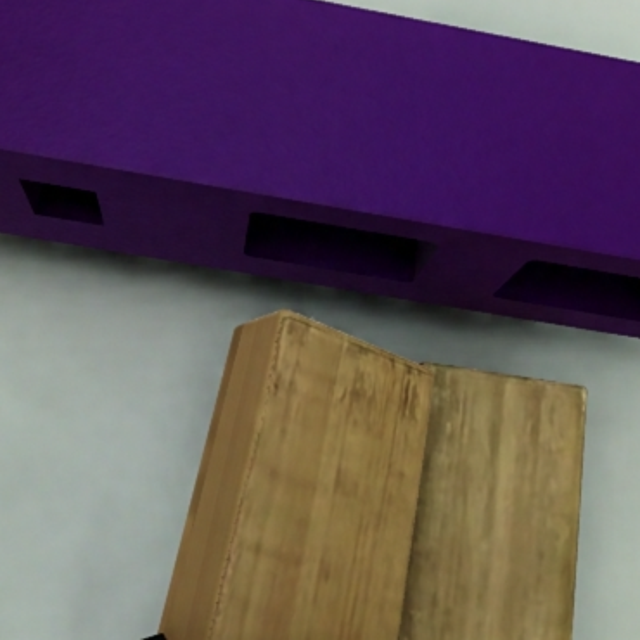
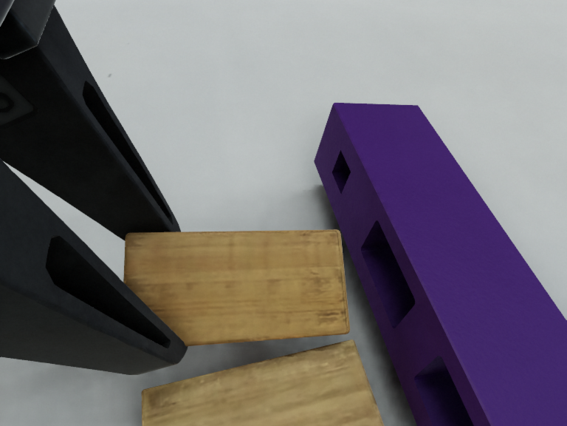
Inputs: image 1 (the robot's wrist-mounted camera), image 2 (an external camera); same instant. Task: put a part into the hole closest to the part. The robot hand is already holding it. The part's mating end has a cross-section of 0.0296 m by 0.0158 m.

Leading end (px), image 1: (335, 346)
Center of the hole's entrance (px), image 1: (336, 249)
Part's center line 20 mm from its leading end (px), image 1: (311, 473)
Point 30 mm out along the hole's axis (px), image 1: (316, 428)
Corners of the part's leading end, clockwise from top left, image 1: (231, 323), (283, 304), (439, 370), (377, 380)
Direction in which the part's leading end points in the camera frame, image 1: [0.20, -0.91, 0.35]
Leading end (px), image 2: (337, 282)
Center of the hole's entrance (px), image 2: (385, 273)
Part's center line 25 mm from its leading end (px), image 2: (254, 286)
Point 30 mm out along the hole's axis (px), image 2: (293, 282)
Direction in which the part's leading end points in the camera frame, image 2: [0.97, 0.00, 0.22]
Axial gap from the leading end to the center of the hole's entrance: 17 mm
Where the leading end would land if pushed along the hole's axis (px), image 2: (386, 277)
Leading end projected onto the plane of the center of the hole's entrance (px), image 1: (346, 251)
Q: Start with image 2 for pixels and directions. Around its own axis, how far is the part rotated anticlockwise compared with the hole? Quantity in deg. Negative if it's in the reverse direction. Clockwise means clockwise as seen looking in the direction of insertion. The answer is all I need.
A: -25.5
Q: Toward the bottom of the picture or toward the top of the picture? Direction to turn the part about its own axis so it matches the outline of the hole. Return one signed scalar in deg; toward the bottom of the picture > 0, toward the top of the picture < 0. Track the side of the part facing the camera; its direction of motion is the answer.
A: -25.5
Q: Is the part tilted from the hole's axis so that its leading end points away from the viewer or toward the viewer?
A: Toward
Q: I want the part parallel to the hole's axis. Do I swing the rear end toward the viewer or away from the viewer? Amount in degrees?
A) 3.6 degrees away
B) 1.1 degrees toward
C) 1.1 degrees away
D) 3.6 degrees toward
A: D
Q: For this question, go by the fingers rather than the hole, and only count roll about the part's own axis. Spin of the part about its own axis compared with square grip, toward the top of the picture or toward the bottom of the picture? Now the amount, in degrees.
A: 25.2 degrees down
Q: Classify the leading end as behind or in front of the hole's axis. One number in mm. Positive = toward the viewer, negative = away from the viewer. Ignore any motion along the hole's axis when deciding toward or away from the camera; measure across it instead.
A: 1
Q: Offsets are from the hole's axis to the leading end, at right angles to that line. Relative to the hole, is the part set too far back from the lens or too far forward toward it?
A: Too far forward toward the lens, 1 mm.
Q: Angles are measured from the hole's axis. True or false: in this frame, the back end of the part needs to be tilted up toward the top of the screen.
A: False
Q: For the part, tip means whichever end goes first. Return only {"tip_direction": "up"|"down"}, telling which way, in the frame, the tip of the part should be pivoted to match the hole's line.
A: {"tip_direction": "up"}
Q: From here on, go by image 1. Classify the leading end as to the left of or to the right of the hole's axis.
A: Right
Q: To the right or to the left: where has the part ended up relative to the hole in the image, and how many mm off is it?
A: To the right, 2 mm
